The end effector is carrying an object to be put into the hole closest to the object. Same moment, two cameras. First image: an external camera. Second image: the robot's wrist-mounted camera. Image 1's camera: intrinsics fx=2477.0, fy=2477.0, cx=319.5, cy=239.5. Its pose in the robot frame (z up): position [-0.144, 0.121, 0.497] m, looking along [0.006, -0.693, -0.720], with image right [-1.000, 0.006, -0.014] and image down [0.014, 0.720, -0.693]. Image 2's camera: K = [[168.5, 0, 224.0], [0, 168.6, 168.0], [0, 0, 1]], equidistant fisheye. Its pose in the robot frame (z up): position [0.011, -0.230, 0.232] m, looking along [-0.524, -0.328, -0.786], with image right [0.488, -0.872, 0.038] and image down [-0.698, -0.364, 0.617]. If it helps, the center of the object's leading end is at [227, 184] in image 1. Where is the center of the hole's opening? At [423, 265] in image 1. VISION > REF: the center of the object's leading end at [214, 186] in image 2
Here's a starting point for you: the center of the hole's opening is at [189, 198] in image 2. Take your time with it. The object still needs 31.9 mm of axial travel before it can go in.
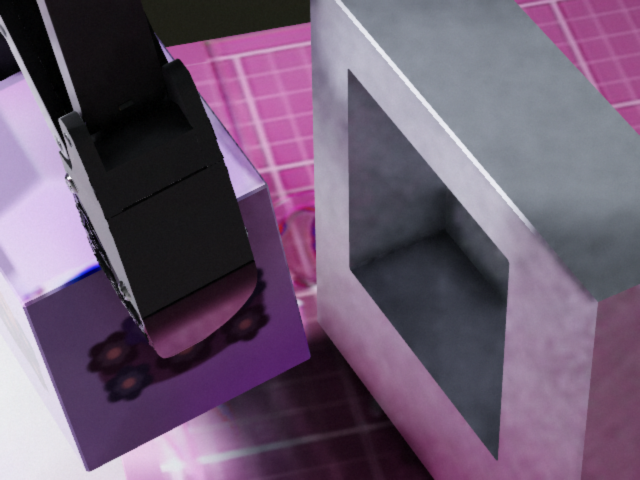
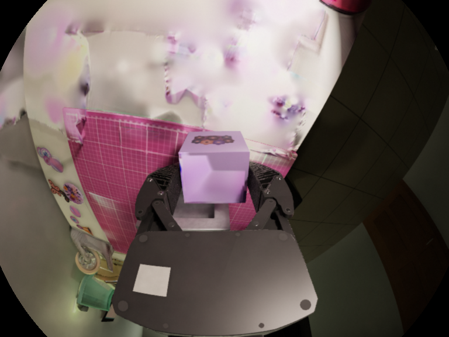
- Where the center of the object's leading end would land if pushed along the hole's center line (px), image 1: [345, 138]
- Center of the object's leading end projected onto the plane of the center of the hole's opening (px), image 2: [215, 203]
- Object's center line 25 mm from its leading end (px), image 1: [134, 232]
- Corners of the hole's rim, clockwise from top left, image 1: [347, 66], [509, 261], [497, 462], [349, 268]
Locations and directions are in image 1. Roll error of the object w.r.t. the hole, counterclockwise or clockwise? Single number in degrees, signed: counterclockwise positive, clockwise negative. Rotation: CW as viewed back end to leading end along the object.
0
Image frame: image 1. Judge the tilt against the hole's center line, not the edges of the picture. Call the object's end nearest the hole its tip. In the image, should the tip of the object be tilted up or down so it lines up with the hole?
down
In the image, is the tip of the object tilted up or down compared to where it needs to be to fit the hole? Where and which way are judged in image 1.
up
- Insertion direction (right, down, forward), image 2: [-0.02, 0.79, 0.62]
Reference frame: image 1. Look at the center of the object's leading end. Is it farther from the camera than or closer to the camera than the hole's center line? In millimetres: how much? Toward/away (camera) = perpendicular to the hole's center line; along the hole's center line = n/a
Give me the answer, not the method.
17 mm farther
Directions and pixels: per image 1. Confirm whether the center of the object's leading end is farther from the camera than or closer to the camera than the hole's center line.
Farther
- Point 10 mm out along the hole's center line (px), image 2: [188, 193]
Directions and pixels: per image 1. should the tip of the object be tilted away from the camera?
yes
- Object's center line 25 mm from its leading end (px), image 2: [214, 169]
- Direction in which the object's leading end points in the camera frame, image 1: [0.86, -0.46, 0.21]
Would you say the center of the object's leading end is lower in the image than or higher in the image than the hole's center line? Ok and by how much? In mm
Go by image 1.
35 mm higher
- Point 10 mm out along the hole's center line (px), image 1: [386, 280]
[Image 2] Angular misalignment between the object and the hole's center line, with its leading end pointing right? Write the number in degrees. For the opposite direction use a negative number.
-1
